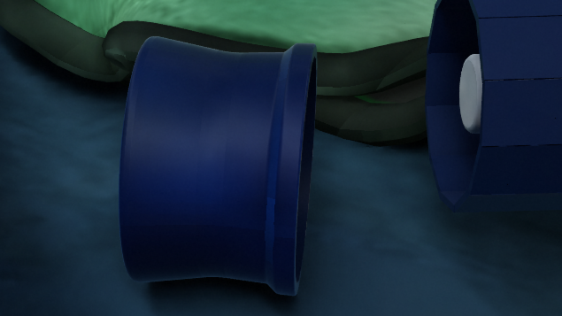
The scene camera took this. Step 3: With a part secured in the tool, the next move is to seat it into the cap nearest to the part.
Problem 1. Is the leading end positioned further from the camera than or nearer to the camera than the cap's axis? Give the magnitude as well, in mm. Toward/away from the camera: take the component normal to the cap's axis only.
Can't tell exactly from this view: somewhere between 11.0 mm nearer and 3.0 mm further. A closer look or another angle would help.

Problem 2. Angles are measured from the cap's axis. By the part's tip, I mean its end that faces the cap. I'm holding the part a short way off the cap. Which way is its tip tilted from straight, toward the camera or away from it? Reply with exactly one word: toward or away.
toward

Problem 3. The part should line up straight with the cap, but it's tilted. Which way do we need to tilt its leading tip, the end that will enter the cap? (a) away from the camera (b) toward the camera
a
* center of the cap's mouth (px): [306, 170]
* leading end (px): [451, 94]
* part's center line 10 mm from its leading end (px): [507, 93]
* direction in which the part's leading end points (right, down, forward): [-1.00, 0.02, 0.02]
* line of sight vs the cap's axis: 87 degrees
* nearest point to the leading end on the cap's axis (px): [440, 179]
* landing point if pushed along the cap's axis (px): [310, 87]
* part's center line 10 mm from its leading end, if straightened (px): [509, 98]
